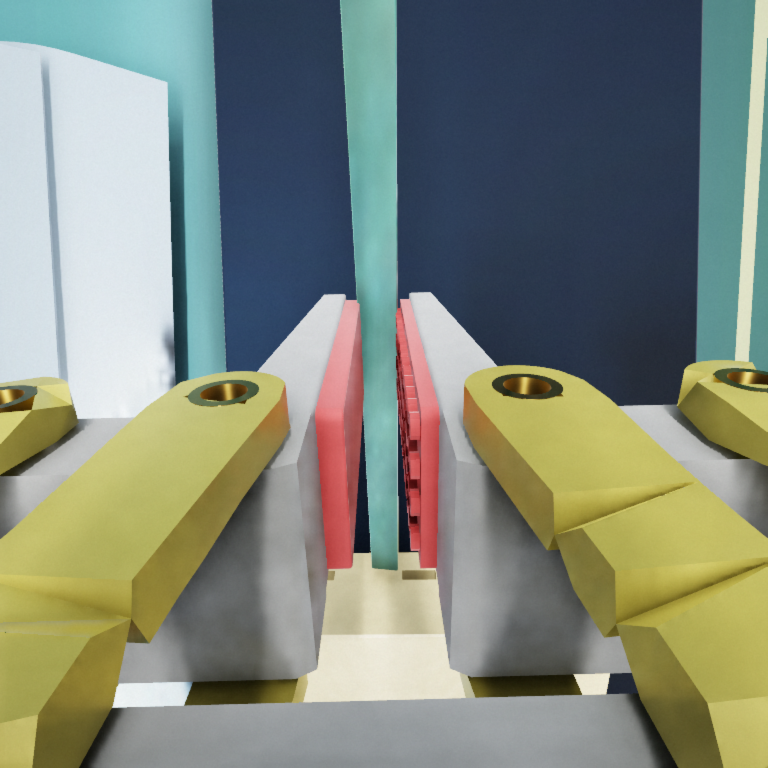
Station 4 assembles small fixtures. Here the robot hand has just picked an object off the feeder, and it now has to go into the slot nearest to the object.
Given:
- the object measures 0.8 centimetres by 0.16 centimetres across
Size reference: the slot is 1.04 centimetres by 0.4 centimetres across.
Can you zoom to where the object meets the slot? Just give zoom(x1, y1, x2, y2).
zoom(330, 480, 490, 640)
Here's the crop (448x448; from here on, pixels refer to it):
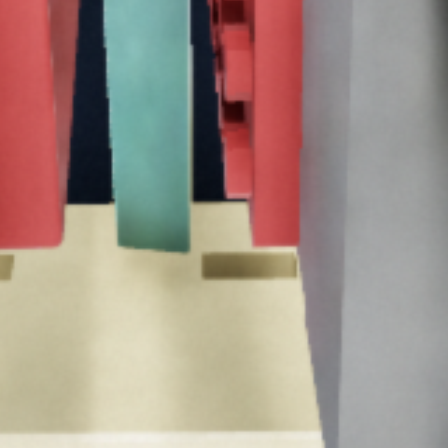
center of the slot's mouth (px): [249, 265]
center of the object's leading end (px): [154, 244]
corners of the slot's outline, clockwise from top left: [201, 253], [295, 252], [298, 278], [201, 279]
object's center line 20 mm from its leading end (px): [150, 128]
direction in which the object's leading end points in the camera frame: [0.02, 0.80, 0.60]
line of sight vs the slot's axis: 48°
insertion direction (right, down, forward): [0.03, 0.93, 0.37]
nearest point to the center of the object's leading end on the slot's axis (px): [249, 245]
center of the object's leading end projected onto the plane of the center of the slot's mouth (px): [154, 265]
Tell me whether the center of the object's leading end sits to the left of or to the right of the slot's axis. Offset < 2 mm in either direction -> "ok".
left
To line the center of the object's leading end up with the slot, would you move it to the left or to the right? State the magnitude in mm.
10.3 mm right
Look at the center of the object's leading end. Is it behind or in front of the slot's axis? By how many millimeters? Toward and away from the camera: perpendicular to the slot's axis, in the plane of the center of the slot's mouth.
0.2 mm behind
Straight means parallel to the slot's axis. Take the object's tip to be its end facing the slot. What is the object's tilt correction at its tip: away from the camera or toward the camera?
The tip needs 15° toward the camera.
